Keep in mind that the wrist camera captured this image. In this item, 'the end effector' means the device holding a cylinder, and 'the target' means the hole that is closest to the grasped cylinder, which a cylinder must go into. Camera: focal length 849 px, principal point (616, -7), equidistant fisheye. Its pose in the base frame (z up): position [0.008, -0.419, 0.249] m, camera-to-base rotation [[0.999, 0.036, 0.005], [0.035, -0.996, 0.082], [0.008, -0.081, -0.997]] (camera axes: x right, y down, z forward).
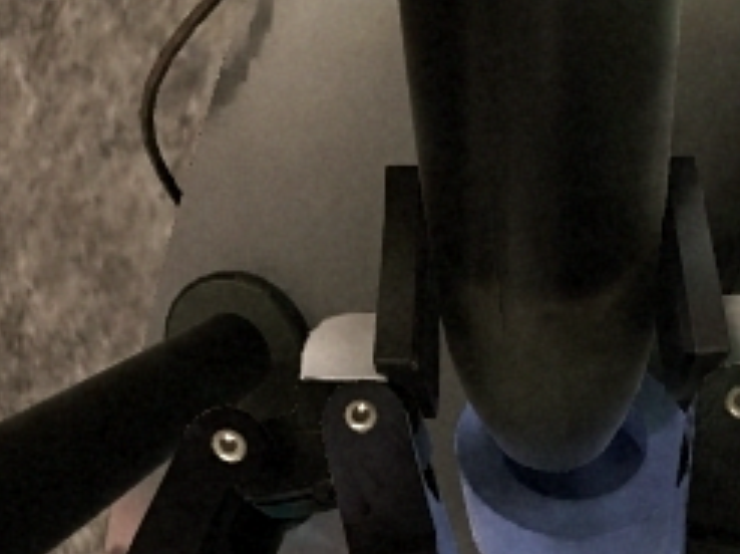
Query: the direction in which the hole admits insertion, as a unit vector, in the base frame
[0.00, -0.85, -0.52]
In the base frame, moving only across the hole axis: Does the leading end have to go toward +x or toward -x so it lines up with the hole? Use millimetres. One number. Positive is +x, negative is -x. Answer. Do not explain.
4.0
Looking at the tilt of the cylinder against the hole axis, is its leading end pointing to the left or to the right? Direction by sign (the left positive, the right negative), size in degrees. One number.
0
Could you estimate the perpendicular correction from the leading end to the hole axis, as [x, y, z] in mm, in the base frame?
[4.0, 0.4, -0.7]
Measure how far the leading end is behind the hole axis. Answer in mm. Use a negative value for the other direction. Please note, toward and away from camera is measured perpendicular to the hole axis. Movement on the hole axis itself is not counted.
-0.5
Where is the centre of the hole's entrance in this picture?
(573, 437)
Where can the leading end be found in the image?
(553, 426)
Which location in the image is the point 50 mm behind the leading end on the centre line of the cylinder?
(546, 263)
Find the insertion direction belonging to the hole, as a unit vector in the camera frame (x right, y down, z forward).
[-0.03, 0.89, 0.45]
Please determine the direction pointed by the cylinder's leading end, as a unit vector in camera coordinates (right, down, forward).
[-0.03, 0.89, 0.45]
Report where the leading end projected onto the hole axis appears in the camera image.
(572, 424)
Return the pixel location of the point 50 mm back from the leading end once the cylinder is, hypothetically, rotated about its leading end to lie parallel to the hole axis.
(549, 265)
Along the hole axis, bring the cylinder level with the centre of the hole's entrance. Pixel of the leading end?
(554, 439)
